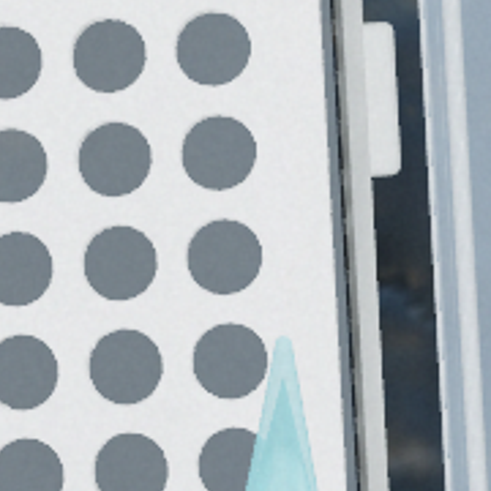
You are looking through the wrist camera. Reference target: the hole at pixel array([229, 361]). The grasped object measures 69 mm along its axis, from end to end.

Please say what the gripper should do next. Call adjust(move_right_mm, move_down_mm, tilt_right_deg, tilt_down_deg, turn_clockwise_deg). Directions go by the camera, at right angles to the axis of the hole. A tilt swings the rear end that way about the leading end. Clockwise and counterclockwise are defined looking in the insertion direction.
adjust(-5.9, 1.5, -1, -25, 0)
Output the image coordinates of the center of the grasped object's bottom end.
(283, 343)
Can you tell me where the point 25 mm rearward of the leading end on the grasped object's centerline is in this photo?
(282, 467)
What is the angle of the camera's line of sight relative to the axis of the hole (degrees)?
3 degrees
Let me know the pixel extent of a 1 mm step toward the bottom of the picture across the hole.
10.0
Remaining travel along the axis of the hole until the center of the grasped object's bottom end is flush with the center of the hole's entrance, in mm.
Can't tell exactly when looking along the axis: about 2 to 25 mm. A side view would help.
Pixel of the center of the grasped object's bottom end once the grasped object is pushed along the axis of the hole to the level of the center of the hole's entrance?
(288, 345)
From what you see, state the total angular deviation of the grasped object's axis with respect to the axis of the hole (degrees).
26 degrees
